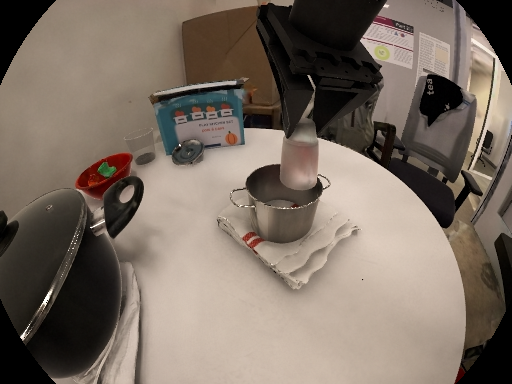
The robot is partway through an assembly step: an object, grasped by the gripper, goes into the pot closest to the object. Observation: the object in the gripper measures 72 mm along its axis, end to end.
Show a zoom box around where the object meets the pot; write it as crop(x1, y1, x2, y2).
crop(230, 100, 410, 280)
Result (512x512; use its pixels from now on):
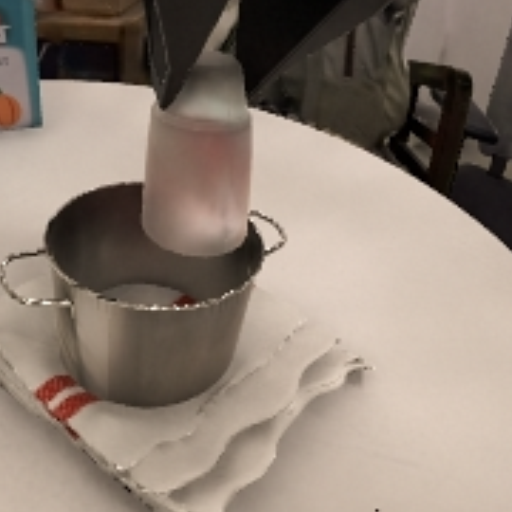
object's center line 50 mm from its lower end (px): (207, 115)
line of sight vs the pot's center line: 57°
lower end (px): (194, 225)
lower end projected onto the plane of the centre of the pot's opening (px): (193, 236)
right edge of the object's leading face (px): (246, 231)
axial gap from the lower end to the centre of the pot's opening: 6 mm
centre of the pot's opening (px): (154, 235)
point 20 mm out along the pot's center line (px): (157, 194)
